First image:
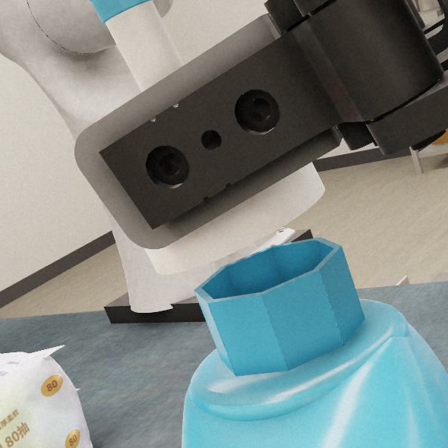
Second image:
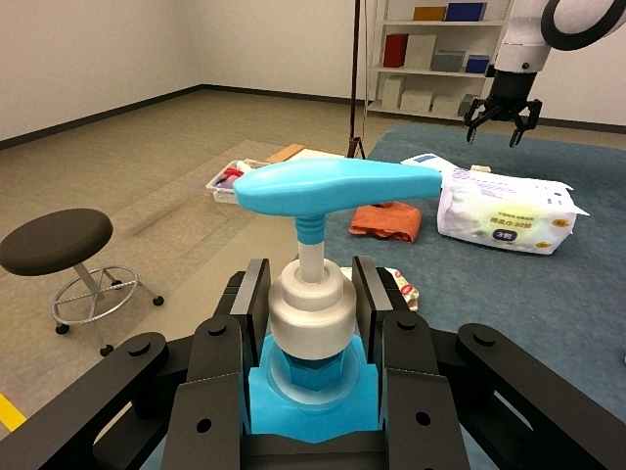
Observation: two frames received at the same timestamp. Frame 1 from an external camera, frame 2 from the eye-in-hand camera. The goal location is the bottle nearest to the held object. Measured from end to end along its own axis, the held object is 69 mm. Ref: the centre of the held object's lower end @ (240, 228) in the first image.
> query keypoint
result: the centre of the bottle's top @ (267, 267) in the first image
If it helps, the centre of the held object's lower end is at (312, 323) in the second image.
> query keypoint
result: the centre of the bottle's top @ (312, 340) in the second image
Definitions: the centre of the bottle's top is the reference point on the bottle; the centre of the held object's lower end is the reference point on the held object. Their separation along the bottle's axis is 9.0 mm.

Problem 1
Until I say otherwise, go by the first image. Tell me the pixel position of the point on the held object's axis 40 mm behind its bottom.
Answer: (137, 28)
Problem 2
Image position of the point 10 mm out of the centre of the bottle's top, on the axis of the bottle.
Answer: (249, 220)
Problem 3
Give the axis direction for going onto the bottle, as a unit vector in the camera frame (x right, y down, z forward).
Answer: [0.30, 0.90, 0.33]
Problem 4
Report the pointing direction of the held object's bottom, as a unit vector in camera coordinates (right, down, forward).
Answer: [0.41, 0.86, 0.31]
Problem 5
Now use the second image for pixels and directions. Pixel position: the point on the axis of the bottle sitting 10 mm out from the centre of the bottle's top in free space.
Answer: (312, 326)
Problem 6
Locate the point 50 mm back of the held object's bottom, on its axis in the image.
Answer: (310, 219)
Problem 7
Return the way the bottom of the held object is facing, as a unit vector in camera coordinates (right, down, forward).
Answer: [0.02, 0.86, 0.51]
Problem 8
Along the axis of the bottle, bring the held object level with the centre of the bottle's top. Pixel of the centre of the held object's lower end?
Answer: (313, 335)
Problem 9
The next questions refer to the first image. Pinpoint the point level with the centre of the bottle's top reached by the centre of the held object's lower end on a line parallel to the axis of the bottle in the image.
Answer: (256, 270)
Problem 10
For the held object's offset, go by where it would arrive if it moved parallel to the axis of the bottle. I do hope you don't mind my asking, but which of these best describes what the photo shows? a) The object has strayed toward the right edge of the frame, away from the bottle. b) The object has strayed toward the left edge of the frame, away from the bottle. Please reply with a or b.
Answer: b
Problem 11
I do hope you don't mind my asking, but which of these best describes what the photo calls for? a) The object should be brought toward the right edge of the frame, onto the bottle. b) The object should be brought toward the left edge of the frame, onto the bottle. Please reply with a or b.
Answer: a
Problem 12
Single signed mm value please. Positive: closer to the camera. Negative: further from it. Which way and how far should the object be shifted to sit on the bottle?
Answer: 1
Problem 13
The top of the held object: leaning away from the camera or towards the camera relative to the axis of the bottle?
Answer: away
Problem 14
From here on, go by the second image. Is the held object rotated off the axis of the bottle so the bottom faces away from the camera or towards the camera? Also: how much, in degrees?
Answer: towards, 7°
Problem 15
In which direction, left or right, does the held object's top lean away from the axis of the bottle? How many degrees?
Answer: 0°
